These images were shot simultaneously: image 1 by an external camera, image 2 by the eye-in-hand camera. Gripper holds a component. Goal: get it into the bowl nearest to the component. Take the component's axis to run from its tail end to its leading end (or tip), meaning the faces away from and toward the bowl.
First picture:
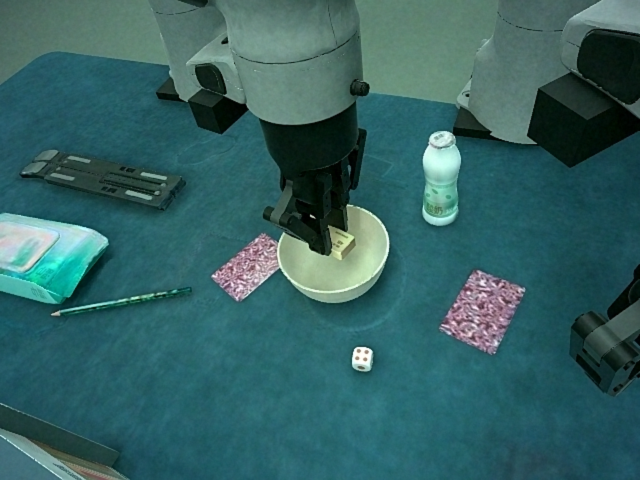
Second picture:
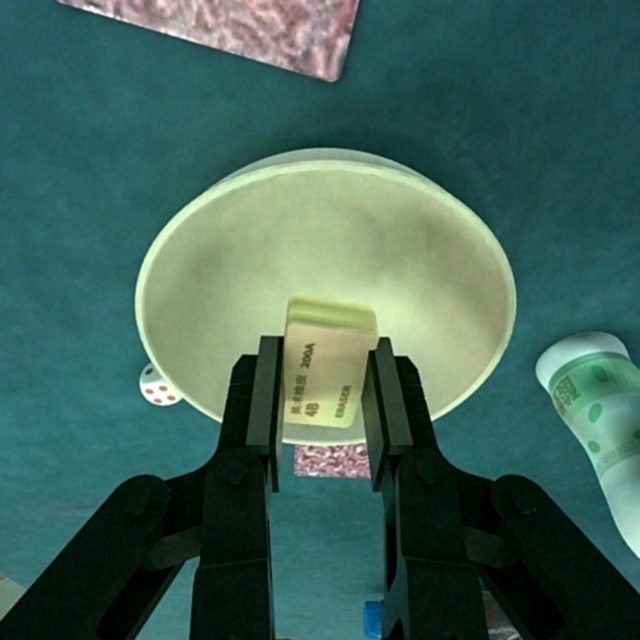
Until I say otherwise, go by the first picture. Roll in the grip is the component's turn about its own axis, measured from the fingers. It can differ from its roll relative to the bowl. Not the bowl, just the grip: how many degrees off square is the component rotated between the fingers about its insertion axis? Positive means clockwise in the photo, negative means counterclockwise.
7°
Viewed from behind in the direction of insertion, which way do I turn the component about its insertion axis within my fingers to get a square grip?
Anticlockwise
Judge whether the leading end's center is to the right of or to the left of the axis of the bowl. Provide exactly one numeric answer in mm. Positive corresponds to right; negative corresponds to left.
+0.5
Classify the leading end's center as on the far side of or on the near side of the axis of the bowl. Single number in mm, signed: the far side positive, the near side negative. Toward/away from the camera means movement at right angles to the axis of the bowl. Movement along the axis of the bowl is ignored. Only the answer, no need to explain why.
-1.5
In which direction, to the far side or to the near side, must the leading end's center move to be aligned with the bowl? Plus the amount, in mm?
1.5 mm to the far side
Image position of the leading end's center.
x=332, y=244
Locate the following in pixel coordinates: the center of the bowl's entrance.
x=332, y=244
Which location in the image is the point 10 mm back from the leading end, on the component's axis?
x=331, y=238
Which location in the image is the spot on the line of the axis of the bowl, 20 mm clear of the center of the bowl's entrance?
x=329, y=232
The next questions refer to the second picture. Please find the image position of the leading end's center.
x=322, y=351
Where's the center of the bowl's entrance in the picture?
x=325, y=343
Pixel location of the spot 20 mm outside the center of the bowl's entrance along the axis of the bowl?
x=325, y=393
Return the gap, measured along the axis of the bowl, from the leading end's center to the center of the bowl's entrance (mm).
2.2
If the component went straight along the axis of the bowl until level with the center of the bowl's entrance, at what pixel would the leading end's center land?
x=322, y=346
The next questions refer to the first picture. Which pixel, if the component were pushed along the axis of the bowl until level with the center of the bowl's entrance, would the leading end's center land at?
x=333, y=245
